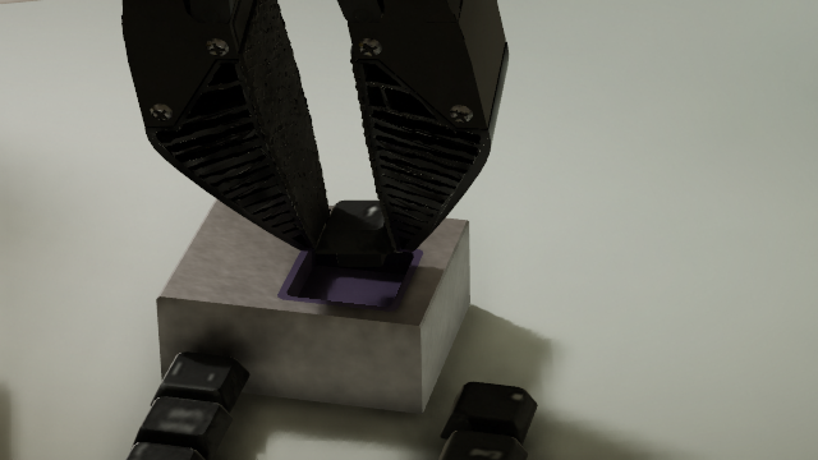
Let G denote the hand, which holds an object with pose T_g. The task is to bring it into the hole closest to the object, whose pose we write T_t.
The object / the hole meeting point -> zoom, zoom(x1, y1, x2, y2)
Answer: zoom(200, 140, 500, 440)
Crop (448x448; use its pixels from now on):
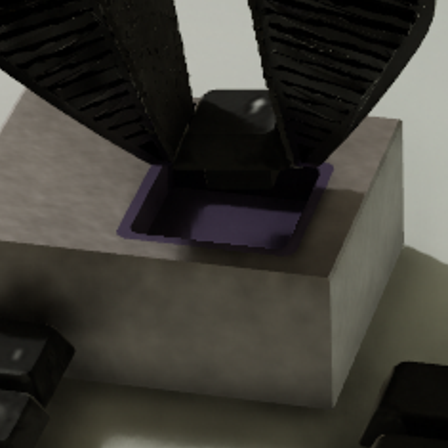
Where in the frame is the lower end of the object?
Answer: (246, 172)
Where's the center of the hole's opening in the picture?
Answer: (226, 199)
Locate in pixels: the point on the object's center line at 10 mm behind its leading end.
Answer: (238, 112)
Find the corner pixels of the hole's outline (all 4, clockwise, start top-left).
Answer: (170, 151), (323, 168), (284, 250), (127, 232)
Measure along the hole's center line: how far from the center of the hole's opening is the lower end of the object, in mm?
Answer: 3.4 mm
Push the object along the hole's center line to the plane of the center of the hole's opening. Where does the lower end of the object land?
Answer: (246, 192)
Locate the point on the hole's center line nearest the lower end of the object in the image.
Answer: (225, 180)
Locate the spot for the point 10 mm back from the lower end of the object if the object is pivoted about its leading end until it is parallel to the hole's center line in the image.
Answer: (244, 113)
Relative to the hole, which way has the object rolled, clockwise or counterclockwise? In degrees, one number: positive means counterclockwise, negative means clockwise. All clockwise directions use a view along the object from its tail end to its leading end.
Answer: 2
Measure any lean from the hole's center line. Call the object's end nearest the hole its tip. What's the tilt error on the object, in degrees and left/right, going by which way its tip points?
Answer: 5° right
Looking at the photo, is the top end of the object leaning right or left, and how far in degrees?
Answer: Left, 5°
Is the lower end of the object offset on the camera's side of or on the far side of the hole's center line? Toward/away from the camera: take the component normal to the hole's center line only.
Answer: far side
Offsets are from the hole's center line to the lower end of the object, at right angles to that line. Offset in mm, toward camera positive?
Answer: -2.1 mm
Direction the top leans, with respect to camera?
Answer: Away from the camera.
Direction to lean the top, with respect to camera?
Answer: Toward the camera.
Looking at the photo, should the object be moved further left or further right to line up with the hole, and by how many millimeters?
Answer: Further left, 3.1 mm
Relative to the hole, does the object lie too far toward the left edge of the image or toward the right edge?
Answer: It lies too far toward the right edge.
